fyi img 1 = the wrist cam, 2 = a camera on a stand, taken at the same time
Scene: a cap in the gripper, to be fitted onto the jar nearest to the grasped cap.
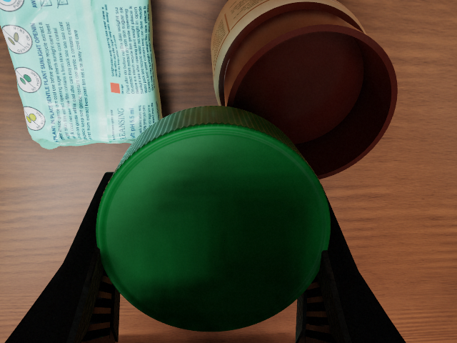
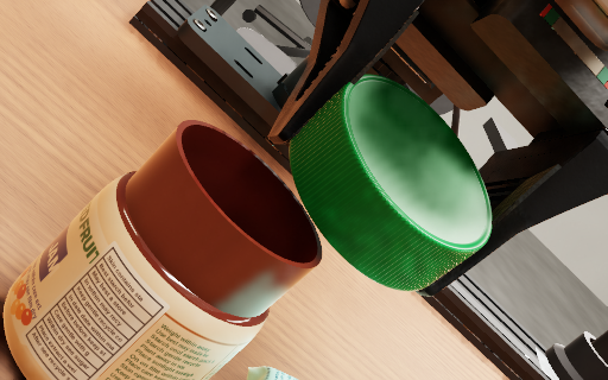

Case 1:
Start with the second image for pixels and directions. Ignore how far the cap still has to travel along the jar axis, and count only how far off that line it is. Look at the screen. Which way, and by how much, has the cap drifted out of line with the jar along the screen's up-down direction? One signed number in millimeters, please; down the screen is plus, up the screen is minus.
+26.6 mm
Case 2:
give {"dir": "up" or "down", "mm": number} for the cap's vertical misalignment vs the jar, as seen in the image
{"dir": "down", "mm": 26.6}
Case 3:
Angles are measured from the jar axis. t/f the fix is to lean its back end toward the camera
false
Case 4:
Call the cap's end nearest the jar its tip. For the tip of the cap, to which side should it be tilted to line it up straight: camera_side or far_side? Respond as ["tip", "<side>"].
["tip", "camera_side"]
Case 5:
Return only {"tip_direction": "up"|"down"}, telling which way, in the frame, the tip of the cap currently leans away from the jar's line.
{"tip_direction": "up"}
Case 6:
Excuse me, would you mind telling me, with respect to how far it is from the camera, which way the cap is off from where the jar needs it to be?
Too far from the camera
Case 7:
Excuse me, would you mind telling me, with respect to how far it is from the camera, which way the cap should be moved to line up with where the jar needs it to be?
Nearer the camera
